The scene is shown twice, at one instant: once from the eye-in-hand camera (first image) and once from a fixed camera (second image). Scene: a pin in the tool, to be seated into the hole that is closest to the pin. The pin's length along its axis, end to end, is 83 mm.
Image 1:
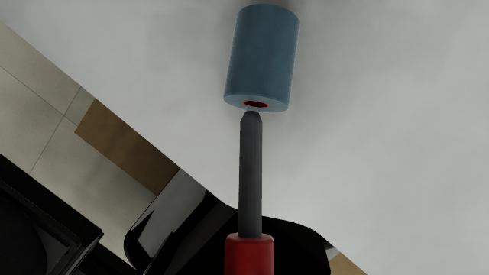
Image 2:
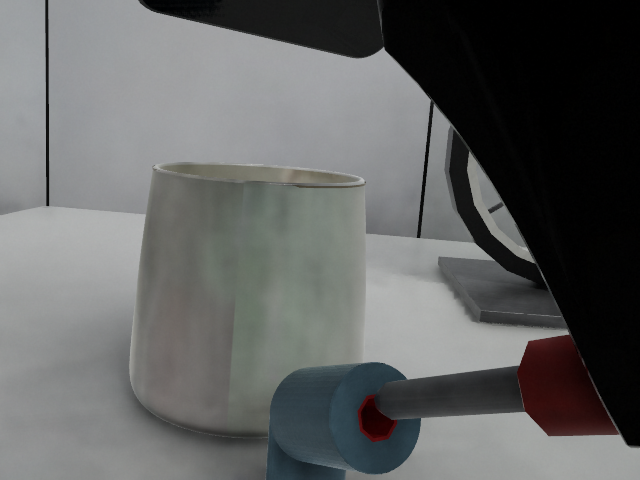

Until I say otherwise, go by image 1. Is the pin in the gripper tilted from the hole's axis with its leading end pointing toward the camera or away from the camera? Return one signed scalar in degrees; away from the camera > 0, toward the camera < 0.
3
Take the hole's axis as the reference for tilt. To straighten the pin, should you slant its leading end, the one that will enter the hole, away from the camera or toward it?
toward
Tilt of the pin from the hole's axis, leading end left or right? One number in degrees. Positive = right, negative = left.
-7
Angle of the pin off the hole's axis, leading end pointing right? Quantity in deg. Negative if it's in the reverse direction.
-7
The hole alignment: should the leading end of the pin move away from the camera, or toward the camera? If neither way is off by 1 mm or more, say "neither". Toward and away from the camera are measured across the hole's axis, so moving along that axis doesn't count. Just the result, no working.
away
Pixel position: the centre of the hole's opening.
(255, 104)
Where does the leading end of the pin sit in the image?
(251, 112)
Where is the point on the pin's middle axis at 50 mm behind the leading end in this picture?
(249, 256)
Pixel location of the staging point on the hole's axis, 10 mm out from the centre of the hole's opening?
(251, 129)
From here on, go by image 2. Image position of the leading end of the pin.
(382, 401)
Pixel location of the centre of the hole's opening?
(377, 417)
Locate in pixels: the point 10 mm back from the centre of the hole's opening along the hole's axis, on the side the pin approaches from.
(403, 418)
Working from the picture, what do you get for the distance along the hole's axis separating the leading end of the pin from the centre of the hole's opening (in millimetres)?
4.1 mm
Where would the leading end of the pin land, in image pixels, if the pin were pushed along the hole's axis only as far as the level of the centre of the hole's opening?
(372, 401)
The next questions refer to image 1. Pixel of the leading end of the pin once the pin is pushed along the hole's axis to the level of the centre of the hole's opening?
(253, 101)
